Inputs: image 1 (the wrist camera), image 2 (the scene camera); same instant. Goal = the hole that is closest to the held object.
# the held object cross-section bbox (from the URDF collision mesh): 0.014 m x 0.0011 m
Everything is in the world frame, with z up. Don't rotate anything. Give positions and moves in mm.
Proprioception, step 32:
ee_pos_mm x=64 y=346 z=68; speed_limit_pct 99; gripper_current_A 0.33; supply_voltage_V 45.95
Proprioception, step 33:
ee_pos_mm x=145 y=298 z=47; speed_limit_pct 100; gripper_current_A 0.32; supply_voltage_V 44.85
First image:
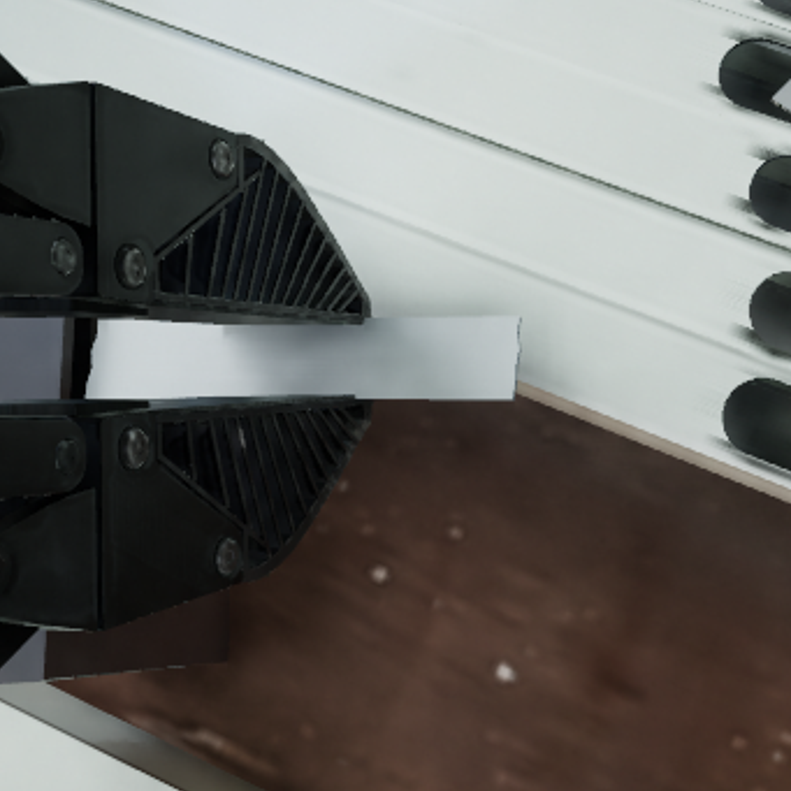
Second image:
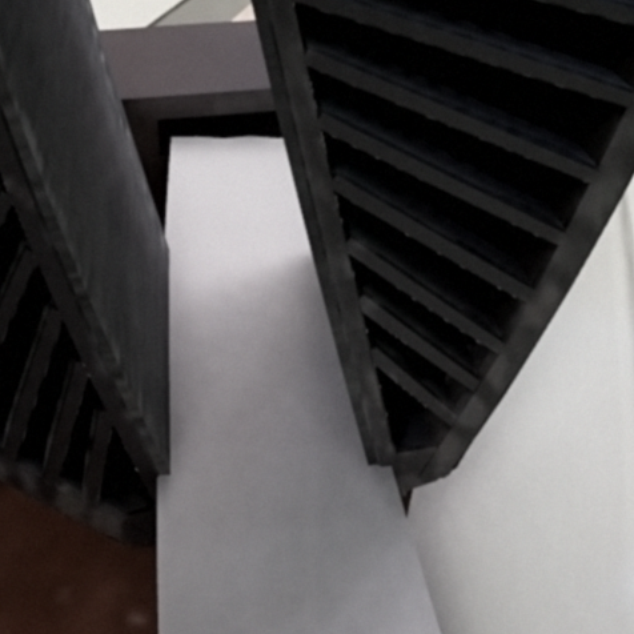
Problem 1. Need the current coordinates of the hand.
x=145 y=298 z=47

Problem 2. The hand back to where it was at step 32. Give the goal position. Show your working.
Now at x=145 y=298 z=47
Move by x=-81 y=48 z=21
x: 145 - 81 = 64
y: 298 + 48 = 346
z: 47 + 21 = 68
=> x=64 y=346 z=68
